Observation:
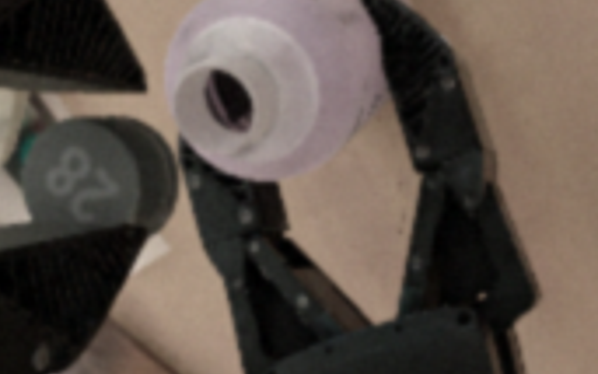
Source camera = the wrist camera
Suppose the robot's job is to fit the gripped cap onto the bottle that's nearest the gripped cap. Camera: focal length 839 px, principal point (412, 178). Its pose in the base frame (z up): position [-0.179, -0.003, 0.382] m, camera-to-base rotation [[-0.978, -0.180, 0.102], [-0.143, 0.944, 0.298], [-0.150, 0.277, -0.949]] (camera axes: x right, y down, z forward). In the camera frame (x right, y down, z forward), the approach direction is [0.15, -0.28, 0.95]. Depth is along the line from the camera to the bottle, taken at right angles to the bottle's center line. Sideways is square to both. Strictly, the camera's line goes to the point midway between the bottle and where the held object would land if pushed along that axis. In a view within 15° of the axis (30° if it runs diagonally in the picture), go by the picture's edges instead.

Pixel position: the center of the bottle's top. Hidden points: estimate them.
(214, 109)

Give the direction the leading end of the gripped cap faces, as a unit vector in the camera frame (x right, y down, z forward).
[0.20, -0.04, 0.98]

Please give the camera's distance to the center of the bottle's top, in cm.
23.0 cm

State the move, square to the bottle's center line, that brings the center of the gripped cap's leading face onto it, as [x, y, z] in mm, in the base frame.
[-10.1, -13.0, 0.0]

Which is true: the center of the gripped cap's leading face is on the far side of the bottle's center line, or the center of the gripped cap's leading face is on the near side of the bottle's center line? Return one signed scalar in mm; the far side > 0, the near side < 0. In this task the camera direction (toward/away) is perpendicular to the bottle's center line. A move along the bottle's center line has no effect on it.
16

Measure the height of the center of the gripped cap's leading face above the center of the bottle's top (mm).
31 mm

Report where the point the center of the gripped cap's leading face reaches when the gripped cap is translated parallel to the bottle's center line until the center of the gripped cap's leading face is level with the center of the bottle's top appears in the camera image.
(175, 149)

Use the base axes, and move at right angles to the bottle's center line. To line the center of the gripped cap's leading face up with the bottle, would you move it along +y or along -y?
-y

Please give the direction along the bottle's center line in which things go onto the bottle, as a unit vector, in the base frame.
[0.00, 0.00, -1.00]

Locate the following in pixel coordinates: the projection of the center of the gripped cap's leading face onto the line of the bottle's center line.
(164, 136)

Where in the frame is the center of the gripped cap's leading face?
(121, 181)
